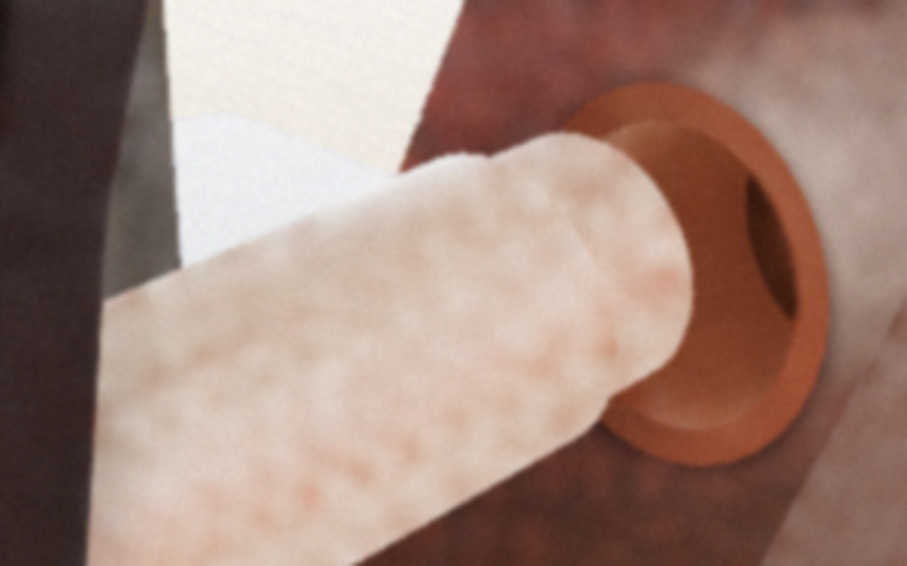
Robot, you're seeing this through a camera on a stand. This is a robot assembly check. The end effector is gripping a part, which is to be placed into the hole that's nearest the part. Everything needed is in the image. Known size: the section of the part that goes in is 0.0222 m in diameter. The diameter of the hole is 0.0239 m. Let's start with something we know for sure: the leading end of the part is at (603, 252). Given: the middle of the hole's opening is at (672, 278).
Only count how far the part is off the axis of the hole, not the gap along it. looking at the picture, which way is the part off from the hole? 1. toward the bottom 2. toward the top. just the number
2
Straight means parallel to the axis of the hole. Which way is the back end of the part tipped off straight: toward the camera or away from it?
The back end is tipped away from the camera.
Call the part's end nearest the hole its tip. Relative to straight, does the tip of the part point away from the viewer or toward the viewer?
toward
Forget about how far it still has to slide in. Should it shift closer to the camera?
No
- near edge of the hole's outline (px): (789, 244)
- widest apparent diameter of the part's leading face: 258 px
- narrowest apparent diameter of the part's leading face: 164 px
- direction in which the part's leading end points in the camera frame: [0.63, -0.45, 0.64]
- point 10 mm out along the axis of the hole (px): (589, 303)
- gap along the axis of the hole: 0.0082 m
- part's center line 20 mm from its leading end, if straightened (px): (418, 304)
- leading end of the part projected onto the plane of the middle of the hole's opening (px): (671, 233)
